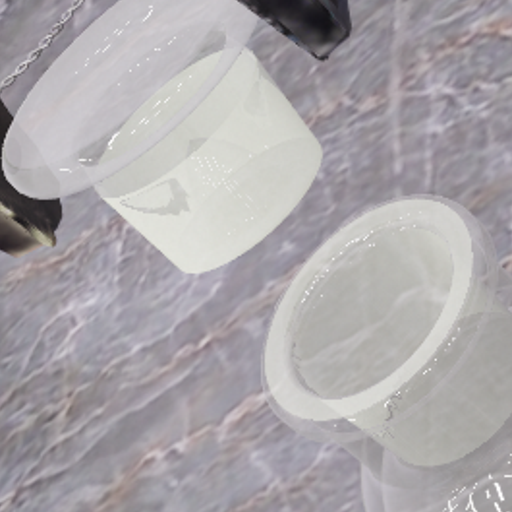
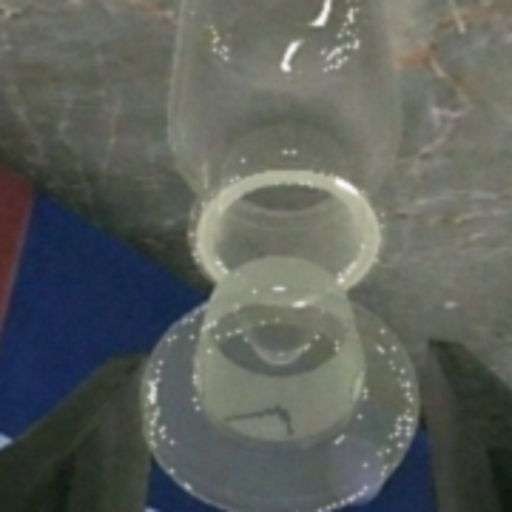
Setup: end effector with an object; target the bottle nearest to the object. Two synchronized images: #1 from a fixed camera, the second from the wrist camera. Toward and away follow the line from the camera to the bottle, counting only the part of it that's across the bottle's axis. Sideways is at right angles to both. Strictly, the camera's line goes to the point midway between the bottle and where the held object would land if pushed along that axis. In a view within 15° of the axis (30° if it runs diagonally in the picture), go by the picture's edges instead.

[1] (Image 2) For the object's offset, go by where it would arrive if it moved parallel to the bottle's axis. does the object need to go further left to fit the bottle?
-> no
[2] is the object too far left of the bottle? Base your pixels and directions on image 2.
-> yes
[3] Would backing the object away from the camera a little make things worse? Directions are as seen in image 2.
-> No
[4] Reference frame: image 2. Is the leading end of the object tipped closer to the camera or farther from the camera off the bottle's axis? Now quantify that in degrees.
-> Farther, 13.7°
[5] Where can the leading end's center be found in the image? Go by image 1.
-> (248, 204)
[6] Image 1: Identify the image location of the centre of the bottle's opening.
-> (367, 307)
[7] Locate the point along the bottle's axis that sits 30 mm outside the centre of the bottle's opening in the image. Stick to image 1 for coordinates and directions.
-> (211, 171)
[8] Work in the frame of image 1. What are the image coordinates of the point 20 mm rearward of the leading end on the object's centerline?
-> (141, 85)
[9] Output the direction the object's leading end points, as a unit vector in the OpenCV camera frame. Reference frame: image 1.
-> [0.64, 0.66, 0.39]
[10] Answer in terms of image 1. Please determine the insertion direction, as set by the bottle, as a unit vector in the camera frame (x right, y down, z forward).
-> [0.65, 0.51, 0.57]
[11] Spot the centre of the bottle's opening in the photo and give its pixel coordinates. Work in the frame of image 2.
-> (288, 241)
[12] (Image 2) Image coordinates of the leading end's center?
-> (279, 318)
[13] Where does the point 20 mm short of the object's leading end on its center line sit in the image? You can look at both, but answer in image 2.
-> (279, 398)
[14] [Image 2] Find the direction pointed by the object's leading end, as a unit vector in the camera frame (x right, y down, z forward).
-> [-0.01, -0.45, 0.89]
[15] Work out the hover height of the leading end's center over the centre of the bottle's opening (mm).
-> 20.8 mm
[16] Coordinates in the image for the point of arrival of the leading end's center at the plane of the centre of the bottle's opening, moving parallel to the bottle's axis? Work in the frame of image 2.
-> (277, 228)
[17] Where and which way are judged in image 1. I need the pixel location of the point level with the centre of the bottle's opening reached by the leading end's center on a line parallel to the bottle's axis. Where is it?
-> (353, 297)
